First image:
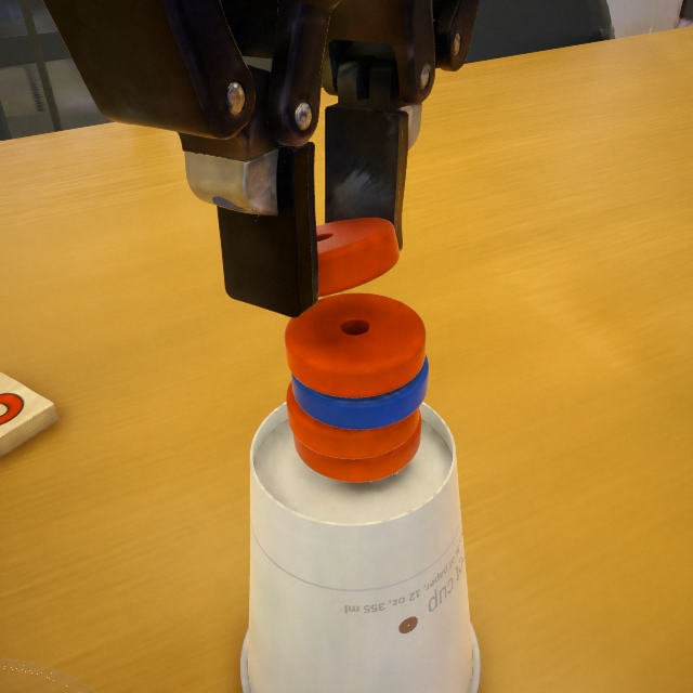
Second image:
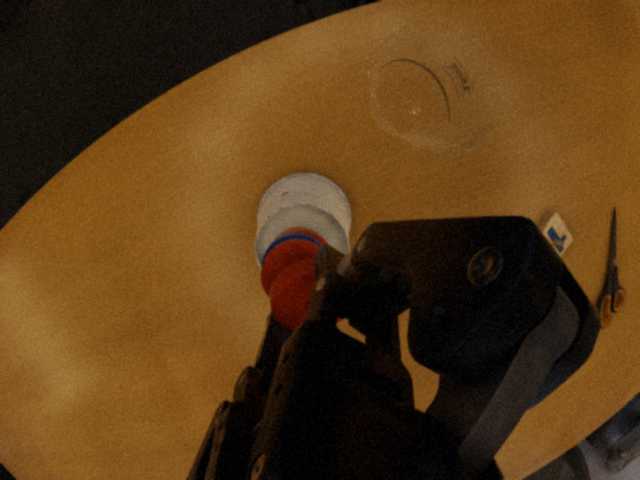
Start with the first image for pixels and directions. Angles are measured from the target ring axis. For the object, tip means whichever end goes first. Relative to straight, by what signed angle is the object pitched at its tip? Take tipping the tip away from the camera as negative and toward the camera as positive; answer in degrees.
+15°

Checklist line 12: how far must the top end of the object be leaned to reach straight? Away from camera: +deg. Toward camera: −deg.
-15°

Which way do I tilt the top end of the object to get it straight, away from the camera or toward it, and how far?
Toward the camera, 15 degrees

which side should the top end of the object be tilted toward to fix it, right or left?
right

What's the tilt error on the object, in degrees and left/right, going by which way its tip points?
12° right

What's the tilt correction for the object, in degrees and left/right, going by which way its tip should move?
12° left

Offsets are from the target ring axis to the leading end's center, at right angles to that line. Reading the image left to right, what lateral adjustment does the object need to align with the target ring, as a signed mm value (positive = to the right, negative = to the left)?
+6.4 mm

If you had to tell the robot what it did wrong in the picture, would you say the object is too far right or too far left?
I'd say it's too far left.

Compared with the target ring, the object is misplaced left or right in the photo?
Left
